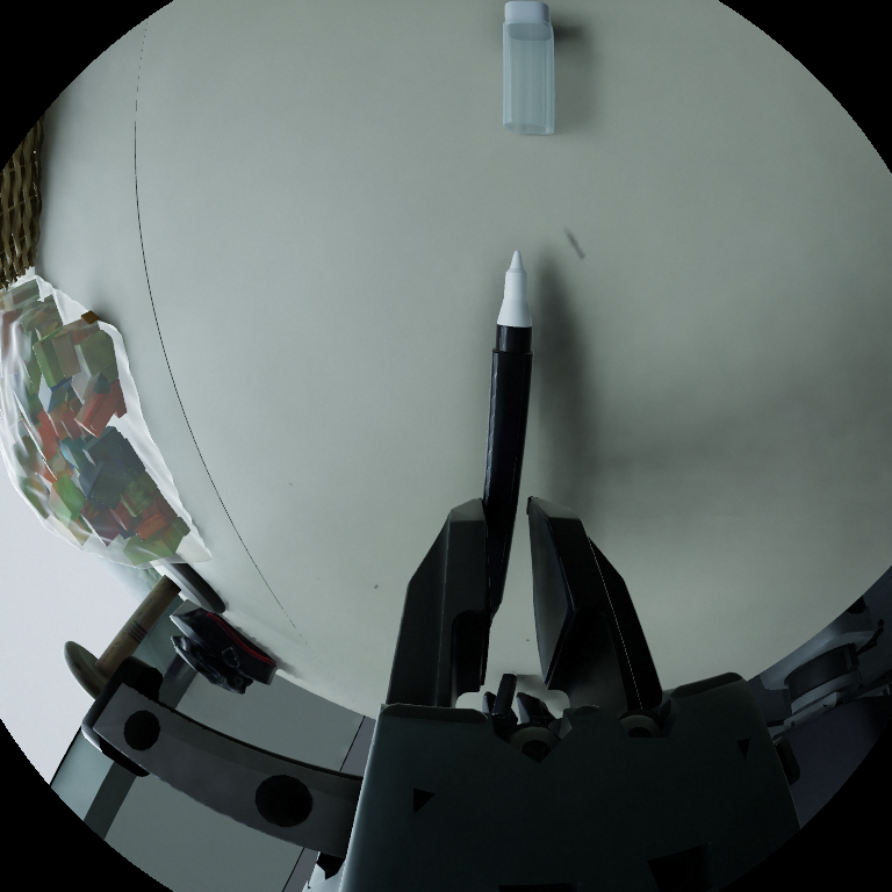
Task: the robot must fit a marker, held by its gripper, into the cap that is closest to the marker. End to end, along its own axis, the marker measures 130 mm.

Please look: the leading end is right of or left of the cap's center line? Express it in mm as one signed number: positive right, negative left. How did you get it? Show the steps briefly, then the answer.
Leading end at [517, 249], cap at [529, 128]
Gap along the axis ≈ 28.7 mm
Pushed straight in, it lands at [521, 128]
Its miss has a component of 7.4 px left
Scale that way ≈ 4.78 px/mm
Offset = 7.4 / 4.78 = 1.5 mm
Answer: -1.5
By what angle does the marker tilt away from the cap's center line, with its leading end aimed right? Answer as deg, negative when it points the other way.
-2
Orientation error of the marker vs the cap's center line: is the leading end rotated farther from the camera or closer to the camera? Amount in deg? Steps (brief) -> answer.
If it were straight, the marker would be seen about 96° from end-on
It's seen about 85° from end-on
Its tail end leans 96 - 85 = 11° closer to the camera, so its leading end points farther from the camera
Answer: farther, 11°
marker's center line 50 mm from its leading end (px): [505, 451]
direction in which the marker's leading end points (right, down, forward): [0.01, -0.90, -0.44]
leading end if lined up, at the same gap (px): [524, 250]
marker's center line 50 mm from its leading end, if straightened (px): [502, 433]
